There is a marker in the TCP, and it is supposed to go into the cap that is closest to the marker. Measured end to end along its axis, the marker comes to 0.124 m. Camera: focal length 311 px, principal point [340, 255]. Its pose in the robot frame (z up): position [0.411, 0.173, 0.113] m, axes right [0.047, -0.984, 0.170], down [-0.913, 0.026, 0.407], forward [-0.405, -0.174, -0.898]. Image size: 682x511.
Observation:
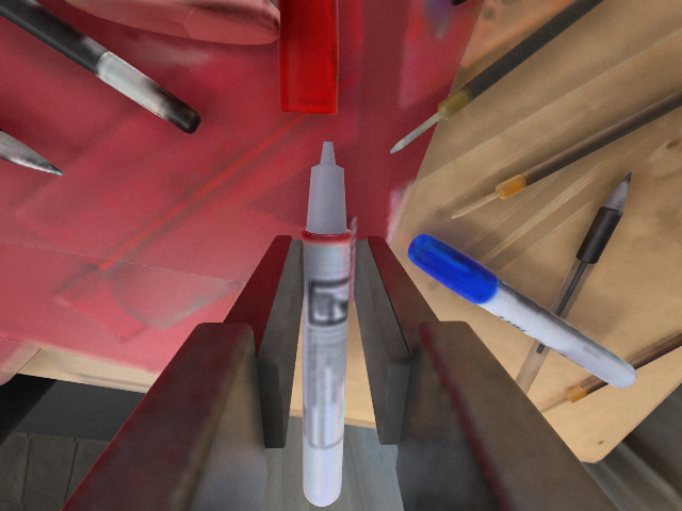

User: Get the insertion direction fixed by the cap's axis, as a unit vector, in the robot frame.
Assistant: [1.00, 0.00, 0.02]
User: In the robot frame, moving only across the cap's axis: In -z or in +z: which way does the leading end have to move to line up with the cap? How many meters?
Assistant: Unclear from this view: somewhere between 0.022 m -z and 0.006 m -z. I'd look again from closer, or from another side.
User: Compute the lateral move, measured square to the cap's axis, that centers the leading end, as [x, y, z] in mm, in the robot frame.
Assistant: [0.2, 4.6, -8.7]
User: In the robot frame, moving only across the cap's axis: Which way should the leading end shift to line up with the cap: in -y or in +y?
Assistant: +y
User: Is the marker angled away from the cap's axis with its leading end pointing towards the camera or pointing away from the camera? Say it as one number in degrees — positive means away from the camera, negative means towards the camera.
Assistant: +9.4
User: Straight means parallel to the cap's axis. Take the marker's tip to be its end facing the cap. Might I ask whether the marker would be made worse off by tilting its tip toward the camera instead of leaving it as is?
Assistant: No
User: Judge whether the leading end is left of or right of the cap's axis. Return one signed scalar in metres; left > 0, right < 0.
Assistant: -0.005
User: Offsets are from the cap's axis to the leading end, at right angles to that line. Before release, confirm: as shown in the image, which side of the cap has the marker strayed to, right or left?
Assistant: Right
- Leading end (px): [328, 141]
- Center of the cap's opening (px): [308, 113]
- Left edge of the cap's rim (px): [284, 111]
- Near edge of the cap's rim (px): [308, 113]
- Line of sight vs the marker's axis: 85.6°
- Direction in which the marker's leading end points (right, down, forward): [0.04, -0.96, -0.27]
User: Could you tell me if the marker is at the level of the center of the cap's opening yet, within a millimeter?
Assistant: No
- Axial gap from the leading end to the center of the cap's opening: 0.007 m
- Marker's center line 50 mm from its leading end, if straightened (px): [323, 298]
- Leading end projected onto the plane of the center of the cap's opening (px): [329, 114]
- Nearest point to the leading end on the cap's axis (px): [308, 138]
